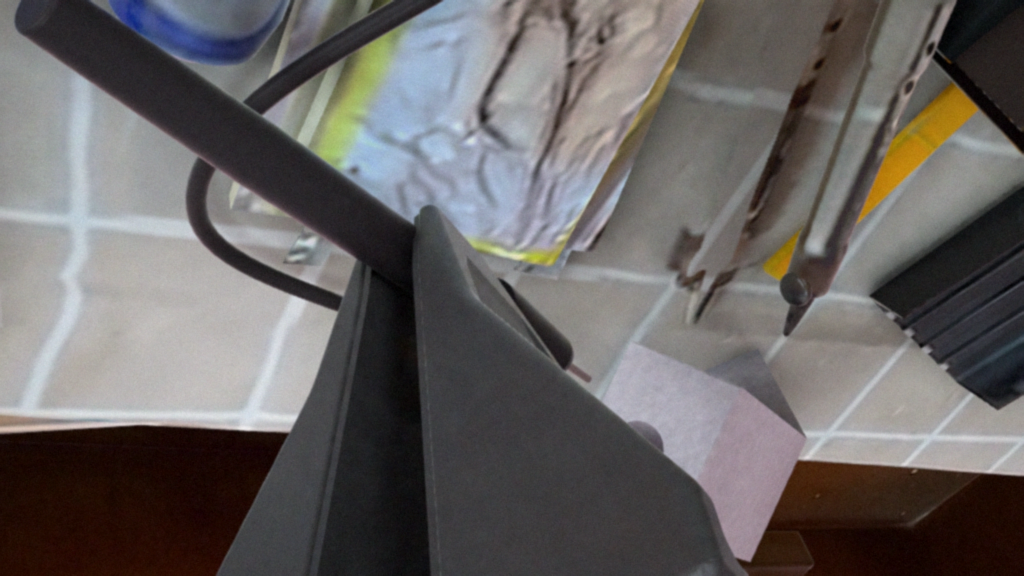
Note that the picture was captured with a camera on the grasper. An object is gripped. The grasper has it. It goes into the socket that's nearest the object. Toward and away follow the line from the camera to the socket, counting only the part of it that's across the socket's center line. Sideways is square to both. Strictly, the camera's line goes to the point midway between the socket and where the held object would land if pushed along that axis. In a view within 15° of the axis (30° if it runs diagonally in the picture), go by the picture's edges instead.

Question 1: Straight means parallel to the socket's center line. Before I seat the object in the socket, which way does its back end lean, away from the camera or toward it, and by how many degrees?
Away from the camera, by 3 degrees.

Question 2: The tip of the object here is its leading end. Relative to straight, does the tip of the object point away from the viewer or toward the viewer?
toward

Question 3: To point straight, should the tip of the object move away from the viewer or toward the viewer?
away

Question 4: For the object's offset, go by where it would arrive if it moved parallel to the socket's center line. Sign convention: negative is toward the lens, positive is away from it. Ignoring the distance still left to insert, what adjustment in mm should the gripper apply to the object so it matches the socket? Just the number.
-5.1

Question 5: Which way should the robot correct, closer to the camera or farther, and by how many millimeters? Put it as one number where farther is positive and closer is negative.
-5.1 mm

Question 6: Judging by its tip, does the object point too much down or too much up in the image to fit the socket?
down

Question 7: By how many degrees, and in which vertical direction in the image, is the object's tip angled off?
3° down

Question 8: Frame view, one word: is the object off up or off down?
up
